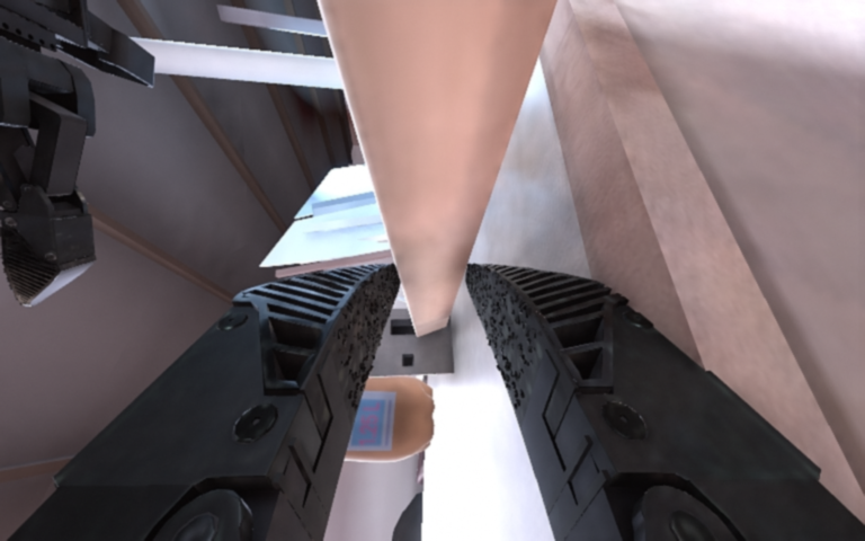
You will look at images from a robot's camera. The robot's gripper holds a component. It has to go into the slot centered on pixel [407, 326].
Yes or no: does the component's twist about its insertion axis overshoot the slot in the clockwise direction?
No
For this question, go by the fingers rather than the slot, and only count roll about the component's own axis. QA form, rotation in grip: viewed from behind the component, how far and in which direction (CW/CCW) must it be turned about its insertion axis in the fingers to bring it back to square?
19.7° CW
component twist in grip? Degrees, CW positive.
-19.7°
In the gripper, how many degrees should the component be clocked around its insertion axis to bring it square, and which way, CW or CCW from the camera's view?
19.7° CW
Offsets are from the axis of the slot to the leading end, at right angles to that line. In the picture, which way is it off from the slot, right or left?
right
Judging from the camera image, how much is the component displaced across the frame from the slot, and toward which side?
18.7 mm toward the right
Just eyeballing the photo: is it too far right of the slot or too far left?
It's too far right.
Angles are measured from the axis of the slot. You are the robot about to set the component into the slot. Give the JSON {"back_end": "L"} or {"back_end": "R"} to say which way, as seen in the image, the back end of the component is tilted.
{"back_end": "L"}
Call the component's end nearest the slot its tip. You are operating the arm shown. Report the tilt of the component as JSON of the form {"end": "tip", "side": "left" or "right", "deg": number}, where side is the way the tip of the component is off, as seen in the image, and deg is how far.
{"end": "tip", "side": "right", "deg": 5.7}
